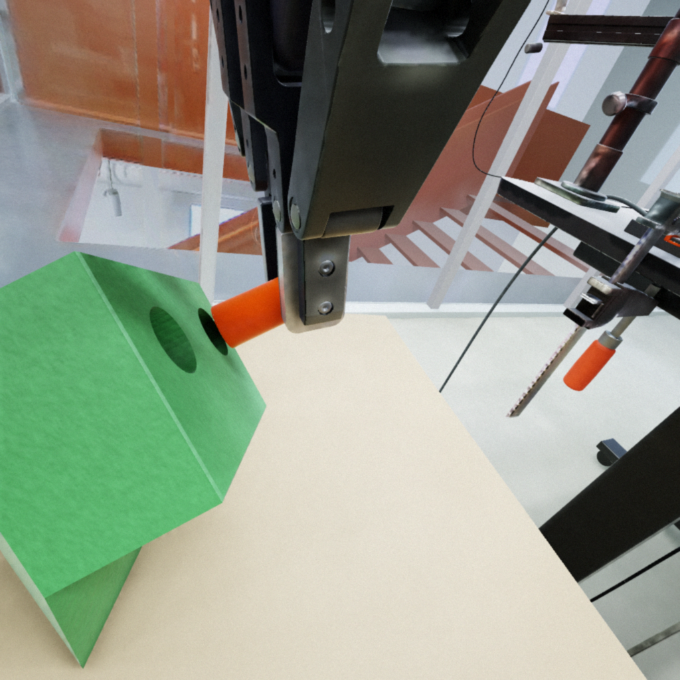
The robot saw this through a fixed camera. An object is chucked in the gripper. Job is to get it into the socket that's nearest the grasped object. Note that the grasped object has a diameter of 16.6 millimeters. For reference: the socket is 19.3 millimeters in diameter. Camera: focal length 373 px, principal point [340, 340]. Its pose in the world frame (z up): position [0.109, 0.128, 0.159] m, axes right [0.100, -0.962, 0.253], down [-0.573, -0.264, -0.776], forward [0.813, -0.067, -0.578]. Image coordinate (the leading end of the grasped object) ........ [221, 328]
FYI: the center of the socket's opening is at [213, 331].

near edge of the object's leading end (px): [218, 329]
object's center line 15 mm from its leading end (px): [259, 310]
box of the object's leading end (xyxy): [210, 307, 232, 348]
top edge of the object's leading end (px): [210, 306]
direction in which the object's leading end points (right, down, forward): [-0.90, 0.43, -0.10]
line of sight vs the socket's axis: 76°
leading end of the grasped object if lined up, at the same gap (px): [221, 327]
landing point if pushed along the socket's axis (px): [213, 332]
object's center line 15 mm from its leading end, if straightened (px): [258, 308]
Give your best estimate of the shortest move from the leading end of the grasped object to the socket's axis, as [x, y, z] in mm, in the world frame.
[0.0, 0.0, 0.1]
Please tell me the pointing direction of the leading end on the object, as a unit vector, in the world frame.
[-0.42, 0.75, -0.50]
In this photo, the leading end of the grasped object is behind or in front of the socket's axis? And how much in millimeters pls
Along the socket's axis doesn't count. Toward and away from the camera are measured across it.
0.0 mm
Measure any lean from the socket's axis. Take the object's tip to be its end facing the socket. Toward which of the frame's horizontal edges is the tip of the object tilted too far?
Toward the top edge
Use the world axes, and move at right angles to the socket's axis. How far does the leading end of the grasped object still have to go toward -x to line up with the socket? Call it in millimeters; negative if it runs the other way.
0.0
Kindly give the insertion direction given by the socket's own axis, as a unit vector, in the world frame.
[-0.38, 0.73, -0.56]
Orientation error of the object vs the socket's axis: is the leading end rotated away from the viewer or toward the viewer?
toward
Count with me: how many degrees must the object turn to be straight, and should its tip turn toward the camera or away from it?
3 degrees, away from the camera.
